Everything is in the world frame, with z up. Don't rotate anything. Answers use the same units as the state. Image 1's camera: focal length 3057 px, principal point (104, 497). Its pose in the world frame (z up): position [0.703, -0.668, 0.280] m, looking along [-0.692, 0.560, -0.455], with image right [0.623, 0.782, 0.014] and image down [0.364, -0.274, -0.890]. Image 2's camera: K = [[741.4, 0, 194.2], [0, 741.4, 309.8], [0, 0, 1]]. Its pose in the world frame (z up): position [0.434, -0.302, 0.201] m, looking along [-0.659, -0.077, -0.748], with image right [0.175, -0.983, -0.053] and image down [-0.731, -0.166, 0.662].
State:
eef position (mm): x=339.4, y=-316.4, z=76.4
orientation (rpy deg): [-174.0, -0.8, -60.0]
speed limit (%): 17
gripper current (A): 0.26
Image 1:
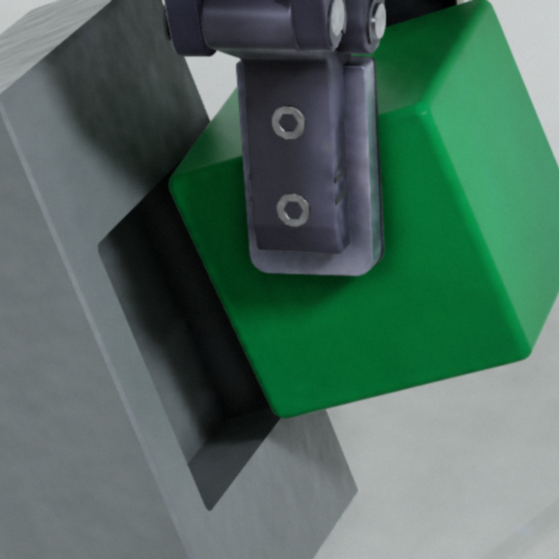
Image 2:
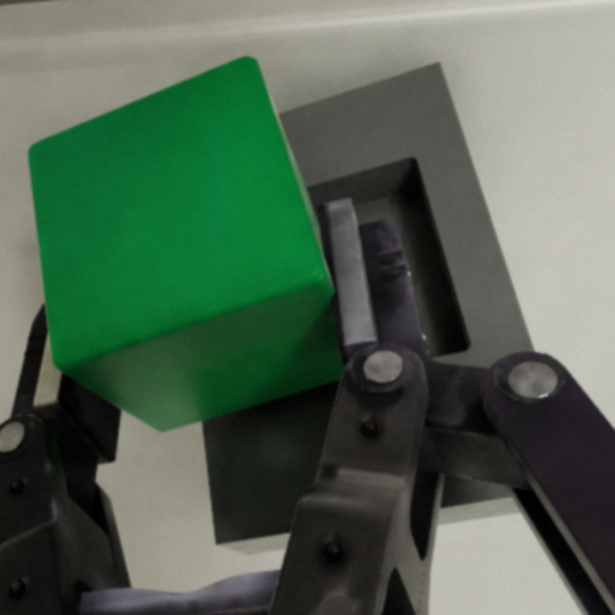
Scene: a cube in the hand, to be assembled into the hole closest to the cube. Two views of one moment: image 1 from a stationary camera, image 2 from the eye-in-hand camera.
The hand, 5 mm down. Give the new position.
x=339.4, y=-316.4, z=71.4
